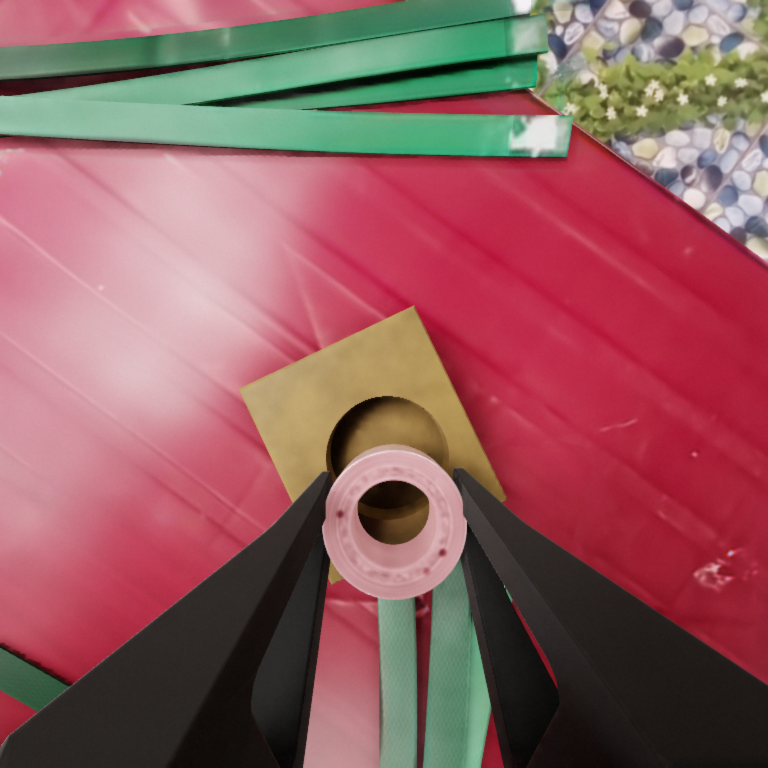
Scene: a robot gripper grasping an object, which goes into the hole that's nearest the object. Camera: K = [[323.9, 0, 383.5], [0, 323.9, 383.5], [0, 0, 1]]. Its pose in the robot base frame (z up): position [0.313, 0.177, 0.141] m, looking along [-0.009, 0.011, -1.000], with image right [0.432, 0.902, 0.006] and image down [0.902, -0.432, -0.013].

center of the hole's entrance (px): (387, 457)
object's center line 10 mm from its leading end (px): (393, 516)
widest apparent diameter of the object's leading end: 127 px
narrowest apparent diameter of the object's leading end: 123 px
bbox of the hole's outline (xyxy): [326, 396, 448, 519]
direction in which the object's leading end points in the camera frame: [0.01, 0.08, 1.00]

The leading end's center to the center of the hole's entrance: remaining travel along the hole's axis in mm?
Can't tell exactly from nearly end-on: about 1 to 13 mm. A look from the side would help.
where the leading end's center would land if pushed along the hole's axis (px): (393, 503)

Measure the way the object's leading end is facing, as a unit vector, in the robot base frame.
[0.07, -0.02, -1.00]

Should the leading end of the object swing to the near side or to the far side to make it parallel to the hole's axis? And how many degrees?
4.2° to the near side

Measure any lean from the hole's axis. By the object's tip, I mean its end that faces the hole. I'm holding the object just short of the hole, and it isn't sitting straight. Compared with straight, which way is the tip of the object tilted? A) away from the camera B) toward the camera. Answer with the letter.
A

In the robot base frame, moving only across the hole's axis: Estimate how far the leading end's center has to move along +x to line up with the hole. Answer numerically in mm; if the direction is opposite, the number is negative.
-15.0

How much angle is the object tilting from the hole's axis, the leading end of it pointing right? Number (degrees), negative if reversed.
0.6

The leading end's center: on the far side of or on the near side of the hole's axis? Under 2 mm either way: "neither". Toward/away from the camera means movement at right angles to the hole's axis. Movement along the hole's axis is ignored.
far side

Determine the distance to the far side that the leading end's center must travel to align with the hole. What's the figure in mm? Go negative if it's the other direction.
-15.8

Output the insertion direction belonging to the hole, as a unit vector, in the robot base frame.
[0.00, 0.00, -1.00]

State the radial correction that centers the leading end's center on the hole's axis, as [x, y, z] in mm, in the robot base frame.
[-15.0, 5.1, 0.0]
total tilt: 4.2°
